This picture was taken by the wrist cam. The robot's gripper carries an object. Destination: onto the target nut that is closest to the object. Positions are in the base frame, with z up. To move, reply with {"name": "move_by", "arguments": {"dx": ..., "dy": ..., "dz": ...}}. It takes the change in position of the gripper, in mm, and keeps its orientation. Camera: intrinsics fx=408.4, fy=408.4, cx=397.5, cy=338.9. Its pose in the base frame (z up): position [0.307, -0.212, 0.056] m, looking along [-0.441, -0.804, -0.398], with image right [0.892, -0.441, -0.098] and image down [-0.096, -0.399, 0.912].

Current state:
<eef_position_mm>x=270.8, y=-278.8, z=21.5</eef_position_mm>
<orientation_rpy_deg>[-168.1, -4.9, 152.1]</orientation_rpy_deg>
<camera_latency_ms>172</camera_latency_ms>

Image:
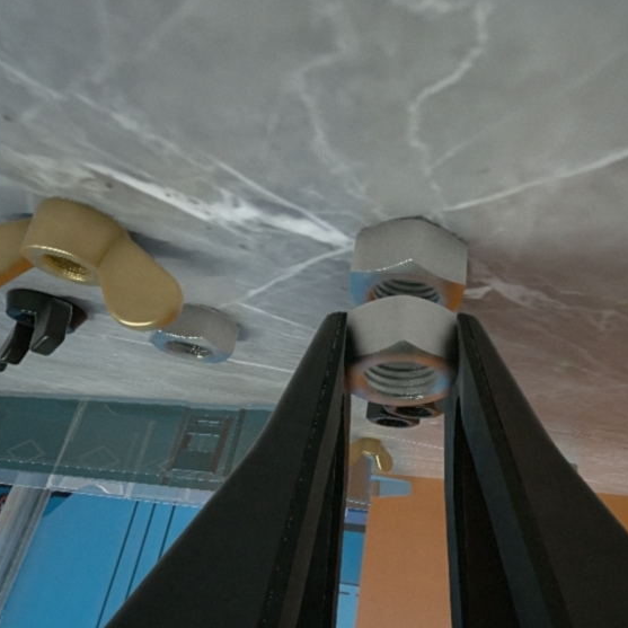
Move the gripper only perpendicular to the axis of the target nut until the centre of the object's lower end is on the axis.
{"name": "move_by", "arguments": {"dx": 0.2, "dy": 0.1, "dz": 0.0}}
